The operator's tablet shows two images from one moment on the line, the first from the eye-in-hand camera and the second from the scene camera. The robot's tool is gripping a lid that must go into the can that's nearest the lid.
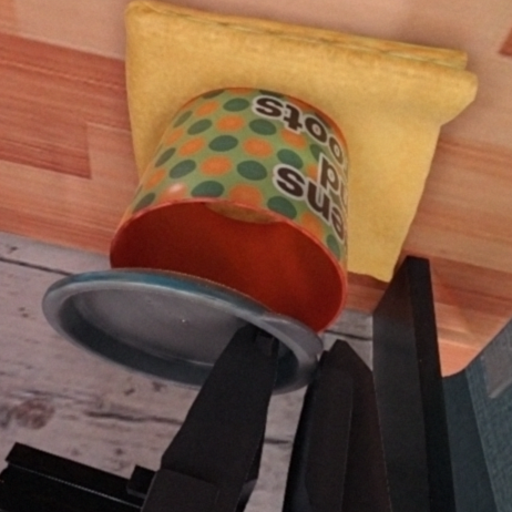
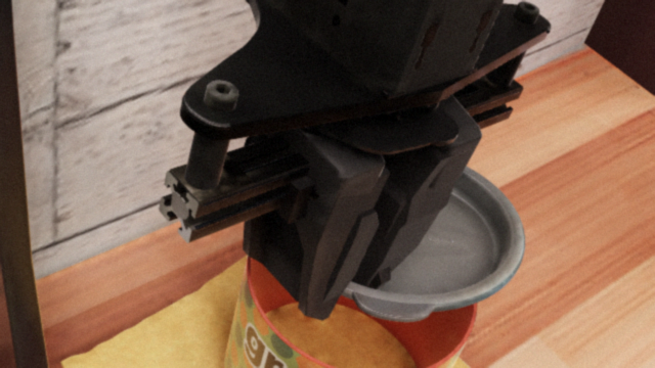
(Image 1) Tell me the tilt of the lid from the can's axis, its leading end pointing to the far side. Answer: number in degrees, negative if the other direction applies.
-9
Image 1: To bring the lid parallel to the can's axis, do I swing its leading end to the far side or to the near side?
far side
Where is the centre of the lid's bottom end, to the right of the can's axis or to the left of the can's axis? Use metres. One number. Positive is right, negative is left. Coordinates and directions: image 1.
-0.0072
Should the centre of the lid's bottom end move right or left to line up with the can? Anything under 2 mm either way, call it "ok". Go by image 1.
right
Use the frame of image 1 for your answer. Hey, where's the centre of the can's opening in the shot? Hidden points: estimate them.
[225, 285]
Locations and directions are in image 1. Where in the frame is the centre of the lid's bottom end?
[186, 322]
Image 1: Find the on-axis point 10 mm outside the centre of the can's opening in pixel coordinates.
[218, 317]
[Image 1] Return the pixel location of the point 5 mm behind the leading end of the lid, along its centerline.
[180, 341]
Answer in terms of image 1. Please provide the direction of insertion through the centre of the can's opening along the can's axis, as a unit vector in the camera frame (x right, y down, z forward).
[0.14, -0.65, 0.74]
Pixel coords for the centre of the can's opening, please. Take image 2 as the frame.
[363, 277]
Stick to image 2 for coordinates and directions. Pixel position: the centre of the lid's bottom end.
[394, 235]
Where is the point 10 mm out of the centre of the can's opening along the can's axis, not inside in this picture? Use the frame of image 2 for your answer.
[372, 253]
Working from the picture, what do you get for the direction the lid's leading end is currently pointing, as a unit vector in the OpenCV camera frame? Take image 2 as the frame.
[-0.11, 0.79, 0.60]
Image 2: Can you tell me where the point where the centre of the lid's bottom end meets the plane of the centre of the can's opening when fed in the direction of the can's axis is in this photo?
[382, 266]
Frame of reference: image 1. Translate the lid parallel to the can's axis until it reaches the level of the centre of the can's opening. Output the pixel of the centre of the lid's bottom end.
[199, 279]
